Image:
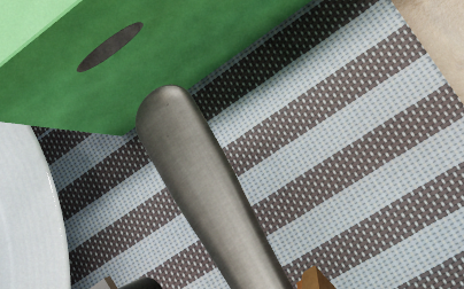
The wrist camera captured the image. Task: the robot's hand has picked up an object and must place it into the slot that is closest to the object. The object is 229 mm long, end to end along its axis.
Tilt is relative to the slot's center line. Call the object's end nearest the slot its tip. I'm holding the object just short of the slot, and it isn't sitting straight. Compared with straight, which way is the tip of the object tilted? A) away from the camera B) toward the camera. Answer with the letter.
A

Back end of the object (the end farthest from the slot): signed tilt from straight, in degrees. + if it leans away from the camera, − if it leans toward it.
-7.9°

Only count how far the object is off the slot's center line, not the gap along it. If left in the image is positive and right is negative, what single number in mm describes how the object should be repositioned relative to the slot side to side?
+4.5 mm

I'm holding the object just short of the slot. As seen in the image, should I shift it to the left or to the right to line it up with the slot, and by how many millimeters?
To the left, 4.5 mm

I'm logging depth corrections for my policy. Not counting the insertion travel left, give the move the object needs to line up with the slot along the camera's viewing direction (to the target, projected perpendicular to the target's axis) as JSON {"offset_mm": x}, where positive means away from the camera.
{"offset_mm": -3.8}

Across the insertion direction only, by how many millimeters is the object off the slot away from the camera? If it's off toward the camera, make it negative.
+3.8 mm

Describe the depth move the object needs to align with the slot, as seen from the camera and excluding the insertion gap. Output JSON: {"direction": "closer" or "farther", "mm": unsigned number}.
{"direction": "closer", "mm": 3.8}
